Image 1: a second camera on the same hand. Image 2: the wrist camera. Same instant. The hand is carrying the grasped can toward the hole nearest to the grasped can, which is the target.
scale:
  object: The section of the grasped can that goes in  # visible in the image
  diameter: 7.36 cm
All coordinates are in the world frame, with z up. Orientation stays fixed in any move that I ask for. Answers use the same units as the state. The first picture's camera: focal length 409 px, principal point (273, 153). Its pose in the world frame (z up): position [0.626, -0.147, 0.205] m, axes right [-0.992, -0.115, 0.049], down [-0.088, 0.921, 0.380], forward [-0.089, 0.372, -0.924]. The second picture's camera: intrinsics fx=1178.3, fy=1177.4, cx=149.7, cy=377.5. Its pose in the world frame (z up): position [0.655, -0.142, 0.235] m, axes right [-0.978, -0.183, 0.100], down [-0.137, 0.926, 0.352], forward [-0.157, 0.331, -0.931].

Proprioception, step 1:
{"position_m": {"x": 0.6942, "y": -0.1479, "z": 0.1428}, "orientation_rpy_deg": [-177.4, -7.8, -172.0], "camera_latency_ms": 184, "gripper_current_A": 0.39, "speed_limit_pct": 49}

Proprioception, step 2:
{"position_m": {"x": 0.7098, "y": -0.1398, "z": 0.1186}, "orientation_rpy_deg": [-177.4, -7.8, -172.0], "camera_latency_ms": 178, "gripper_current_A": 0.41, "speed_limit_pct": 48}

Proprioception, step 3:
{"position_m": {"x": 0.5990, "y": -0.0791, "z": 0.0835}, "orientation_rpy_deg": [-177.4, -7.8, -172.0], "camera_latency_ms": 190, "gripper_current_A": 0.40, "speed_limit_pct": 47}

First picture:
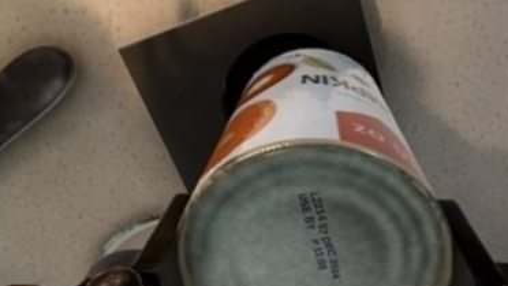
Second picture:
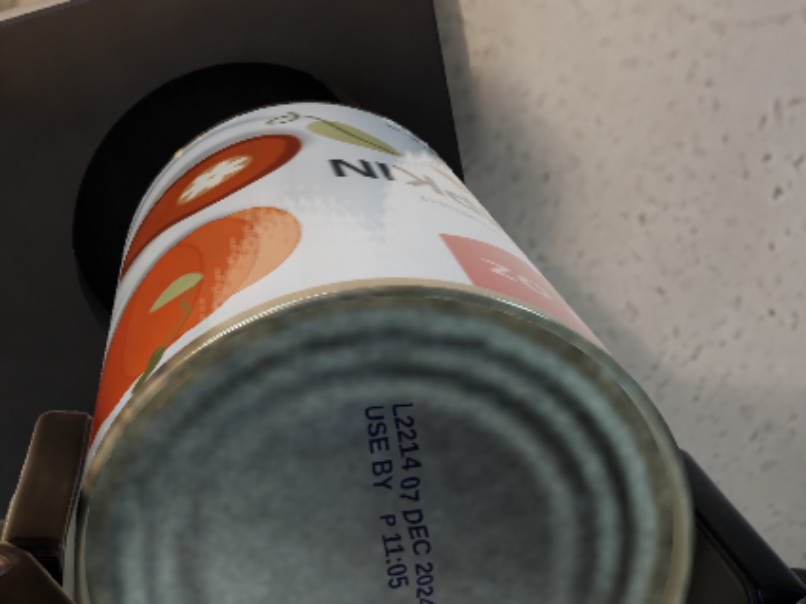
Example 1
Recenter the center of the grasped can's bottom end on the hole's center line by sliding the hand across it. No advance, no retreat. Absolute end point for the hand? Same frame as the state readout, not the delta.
{"x": 0.6083, "y": -0.0820, "z": 0.0835}

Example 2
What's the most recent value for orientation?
[-177.4, -7.8, -172.0]

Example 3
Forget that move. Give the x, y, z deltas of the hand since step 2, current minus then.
{"x": -0.1108, "y": 0.0607, "z": -0.0351}
